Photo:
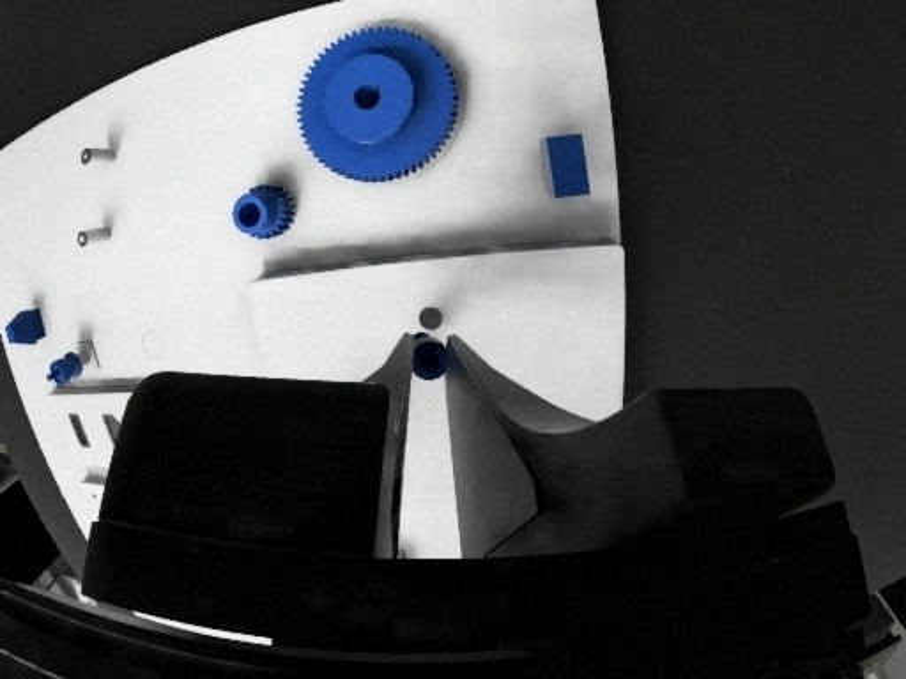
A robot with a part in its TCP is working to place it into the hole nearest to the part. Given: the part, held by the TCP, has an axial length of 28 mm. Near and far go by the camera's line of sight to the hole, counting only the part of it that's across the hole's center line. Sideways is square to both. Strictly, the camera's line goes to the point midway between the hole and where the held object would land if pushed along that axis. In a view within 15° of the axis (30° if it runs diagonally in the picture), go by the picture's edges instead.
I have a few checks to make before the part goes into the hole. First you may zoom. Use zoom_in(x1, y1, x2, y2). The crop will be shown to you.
zoom_in(320, 220, 500, 400)
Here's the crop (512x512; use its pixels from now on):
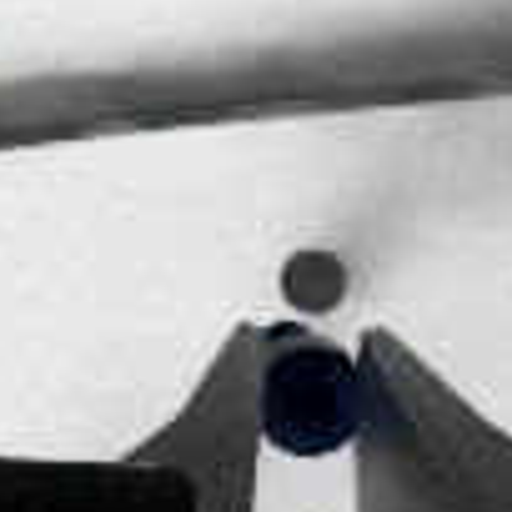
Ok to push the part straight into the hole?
No. Tilt the part's tail end 10° left and 11° away from the camera, pivoting on its leading end. Move the part 7.9 mm towards the camera. Then push it straight in.
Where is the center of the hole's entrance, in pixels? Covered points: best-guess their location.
(313, 281)
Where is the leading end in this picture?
(285, 350)
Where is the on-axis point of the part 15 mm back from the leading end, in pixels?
(298, 376)
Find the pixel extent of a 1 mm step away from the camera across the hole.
7.1
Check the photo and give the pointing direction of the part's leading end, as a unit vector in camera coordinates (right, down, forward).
[-0.17, -0.20, 0.97]
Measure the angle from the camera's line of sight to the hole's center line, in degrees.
17
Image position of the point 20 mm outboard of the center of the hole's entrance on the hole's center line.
(296, 327)
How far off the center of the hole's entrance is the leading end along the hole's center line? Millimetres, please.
7.4 mm
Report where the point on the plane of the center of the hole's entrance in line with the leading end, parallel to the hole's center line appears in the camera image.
(292, 332)
